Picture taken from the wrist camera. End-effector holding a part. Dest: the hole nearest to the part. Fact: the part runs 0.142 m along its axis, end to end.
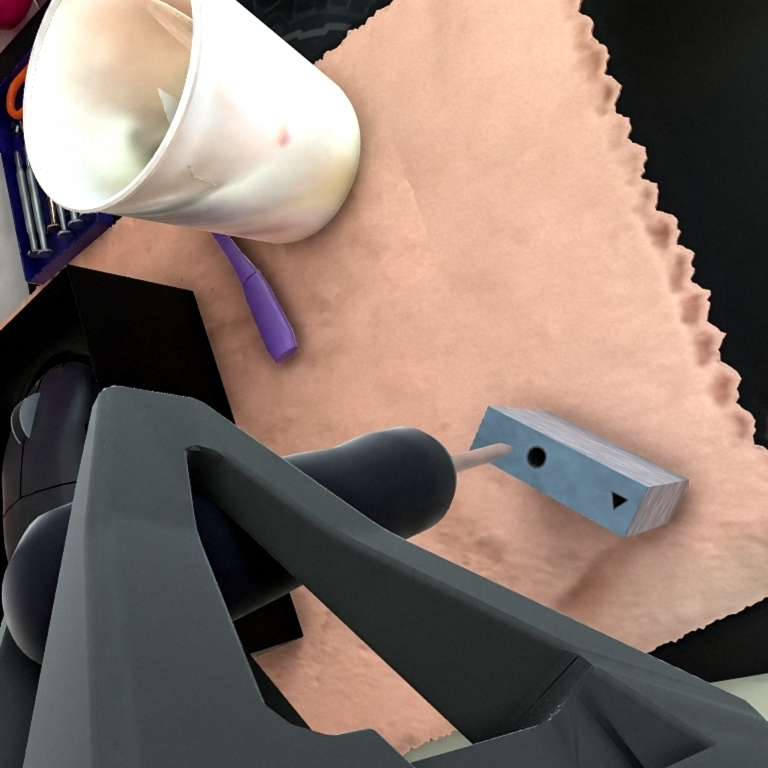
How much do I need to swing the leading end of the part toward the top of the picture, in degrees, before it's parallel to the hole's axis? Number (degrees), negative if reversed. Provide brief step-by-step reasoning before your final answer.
Leading end at [510, 447]
50 mm back along its center line: [427, 475]
If it were straight, that would be at [410, 449]
The difference has a component of 26.6 px toward the bottom of the picture
At about 4.78 px/mm, that's 26.6 / 4.78 = 5.6 mm
Its tail end leans asin(5.6 / 50) = 6° that way, so its leading end points toward the top of the picture
Final answer: -6

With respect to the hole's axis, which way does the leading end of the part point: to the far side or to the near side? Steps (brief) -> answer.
Leading end at [510, 447]
50 mm back along its center line: [427, 475]
If it were straight, that would be at [410, 449]
The difference has a component of 15.9 px to the near side
At about 4.05 px/mm, that's 15.9 / 4.05 = 3.9 mm
Its tail end leans asin(3.9 / 50) = 4° that way, so its leading end points to the far side
Final answer: Far side

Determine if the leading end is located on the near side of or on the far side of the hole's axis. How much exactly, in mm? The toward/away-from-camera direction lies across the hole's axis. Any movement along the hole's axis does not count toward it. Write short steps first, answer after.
Leading end at [510, 447], hole at [536, 457]
Gap along the axis ≈ 13.5 mm
Pushed straight in, it lands at [531, 447]
Its miss has a component of 5.1 px to the far side
Scale that way ≈ 3.34 px/mm
Offset = 5.1 / 3.34 = 1.5 mm
Final answer: Far side, 1.5 mm

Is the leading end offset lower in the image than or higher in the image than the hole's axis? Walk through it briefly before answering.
Leading end at [510, 447], hole at [536, 457]
Gap along the axis ≈ 13.5 mm
Pushed straight in, it lands at [531, 447]
Its miss has a component of 9.8 px toward the top of the picture
Scale that way ≈ 3.59 px/mm
Offset = 9.8 / 3.59 = 2.7 mm
Final answer: Higher
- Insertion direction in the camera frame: [0.56, 0.06, 0.82]
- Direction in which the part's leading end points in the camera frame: [0.49, -0.04, 0.87]
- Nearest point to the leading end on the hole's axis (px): [516, 458]
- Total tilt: 8°
